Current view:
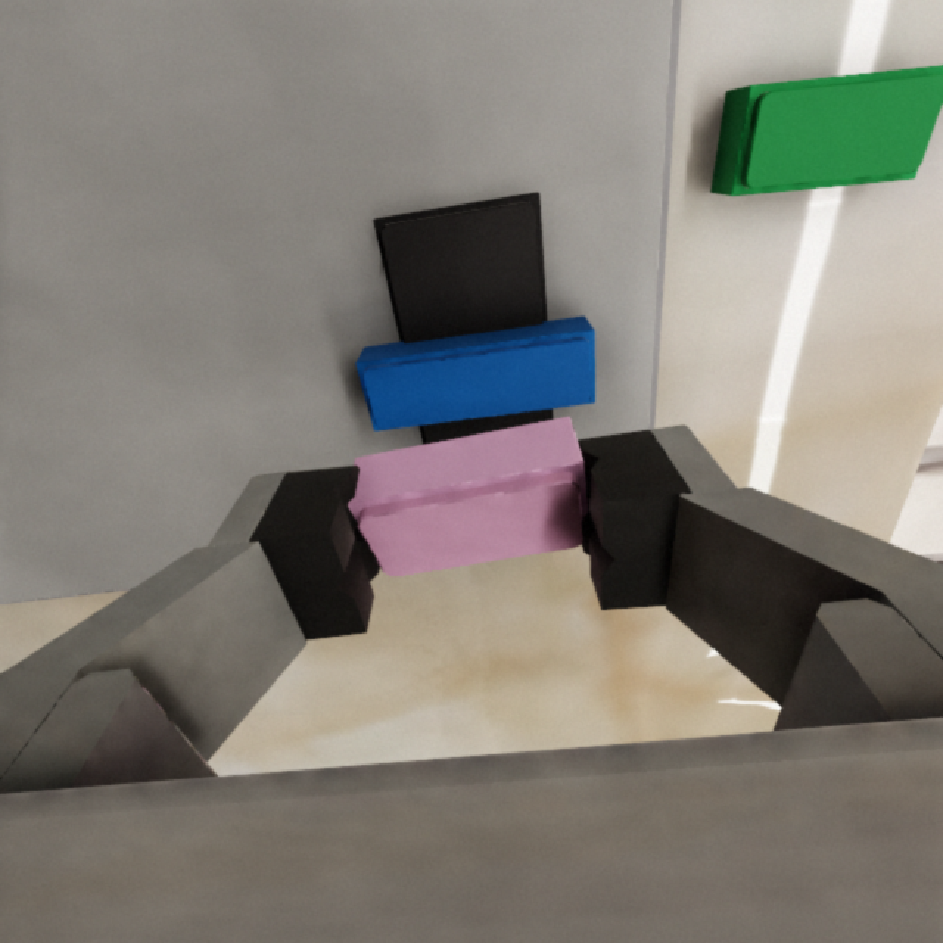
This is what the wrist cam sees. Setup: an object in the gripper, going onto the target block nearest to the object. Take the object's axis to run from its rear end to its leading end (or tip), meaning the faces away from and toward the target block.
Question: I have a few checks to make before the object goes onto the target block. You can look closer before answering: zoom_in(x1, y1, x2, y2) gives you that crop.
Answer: zoom_in(280, 220, 740, 680)
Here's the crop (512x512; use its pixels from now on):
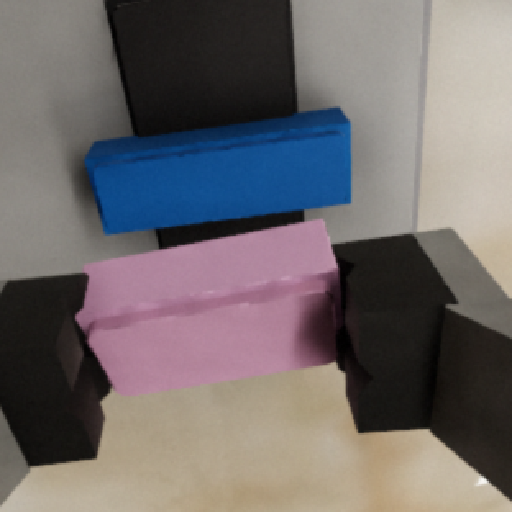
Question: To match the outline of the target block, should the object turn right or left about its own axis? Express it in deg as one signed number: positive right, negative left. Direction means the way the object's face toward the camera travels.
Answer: 4.5
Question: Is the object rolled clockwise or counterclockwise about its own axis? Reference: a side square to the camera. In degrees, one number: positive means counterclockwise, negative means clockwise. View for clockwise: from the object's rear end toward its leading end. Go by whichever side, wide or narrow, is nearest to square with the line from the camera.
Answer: 10.2
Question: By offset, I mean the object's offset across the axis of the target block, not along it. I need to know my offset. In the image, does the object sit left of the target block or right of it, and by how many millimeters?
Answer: Left of it, 2 mm
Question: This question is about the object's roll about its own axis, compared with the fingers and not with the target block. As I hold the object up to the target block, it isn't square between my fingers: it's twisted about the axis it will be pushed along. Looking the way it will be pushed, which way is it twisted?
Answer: Counterclockwise
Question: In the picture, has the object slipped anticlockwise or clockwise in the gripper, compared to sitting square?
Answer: anticlockwise
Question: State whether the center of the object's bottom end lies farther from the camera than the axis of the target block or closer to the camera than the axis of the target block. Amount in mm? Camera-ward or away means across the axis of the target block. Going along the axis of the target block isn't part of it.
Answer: farther, 2 mm
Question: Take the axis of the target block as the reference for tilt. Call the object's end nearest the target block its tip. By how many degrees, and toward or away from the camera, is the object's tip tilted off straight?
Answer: 9.7 degrees, toward the camera.
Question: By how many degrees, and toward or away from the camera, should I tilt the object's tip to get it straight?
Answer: 9.7 degrees, away from the camera.
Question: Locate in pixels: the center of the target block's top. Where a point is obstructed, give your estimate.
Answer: [221, 186]
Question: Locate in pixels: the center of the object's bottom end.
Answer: [212, 285]
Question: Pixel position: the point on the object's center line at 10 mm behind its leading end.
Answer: [215, 339]
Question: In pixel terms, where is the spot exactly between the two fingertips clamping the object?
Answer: [213, 295]
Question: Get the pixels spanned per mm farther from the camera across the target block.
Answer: 5.1
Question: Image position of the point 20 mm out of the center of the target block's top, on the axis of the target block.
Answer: [223, 238]
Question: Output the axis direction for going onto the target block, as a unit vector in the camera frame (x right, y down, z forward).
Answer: [-0.01, -0.54, 0.84]
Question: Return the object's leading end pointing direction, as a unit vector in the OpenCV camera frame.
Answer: [-0.04, -0.67, 0.74]
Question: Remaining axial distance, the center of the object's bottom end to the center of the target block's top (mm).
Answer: 30 mm
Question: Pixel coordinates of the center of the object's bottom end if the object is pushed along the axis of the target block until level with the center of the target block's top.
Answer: [212, 196]
